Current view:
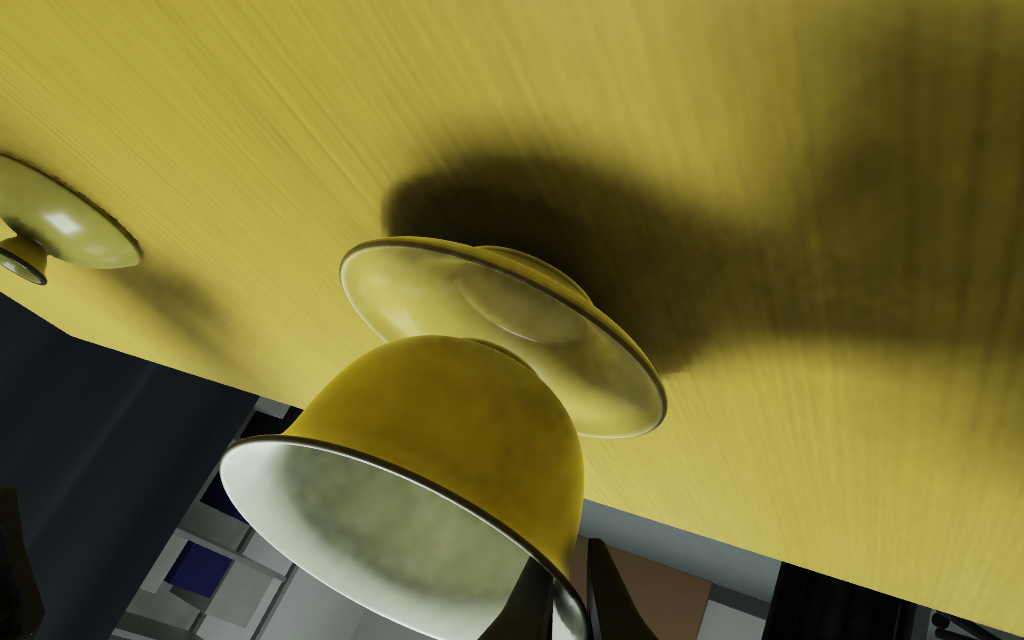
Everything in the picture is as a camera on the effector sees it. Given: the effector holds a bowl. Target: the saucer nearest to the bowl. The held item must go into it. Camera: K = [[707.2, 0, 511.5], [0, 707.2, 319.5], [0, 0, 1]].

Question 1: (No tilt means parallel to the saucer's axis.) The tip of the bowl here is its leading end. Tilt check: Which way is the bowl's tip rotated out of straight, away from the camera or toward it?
The tip is rotated 15° away from the camera.
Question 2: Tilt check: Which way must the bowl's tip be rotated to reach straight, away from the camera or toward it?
The tip must be rotated 15° toward the camera.
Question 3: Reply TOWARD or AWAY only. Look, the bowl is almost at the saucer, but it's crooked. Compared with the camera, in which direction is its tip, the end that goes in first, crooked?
AWAY
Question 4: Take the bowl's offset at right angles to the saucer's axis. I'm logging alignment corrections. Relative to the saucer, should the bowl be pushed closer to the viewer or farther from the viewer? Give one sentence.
It should be pushed closer to the viewer.
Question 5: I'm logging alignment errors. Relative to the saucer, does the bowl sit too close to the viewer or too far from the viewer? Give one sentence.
It sits too far from the viewer.
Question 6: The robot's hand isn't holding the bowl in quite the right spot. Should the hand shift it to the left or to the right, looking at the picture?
It should shift it to the left.
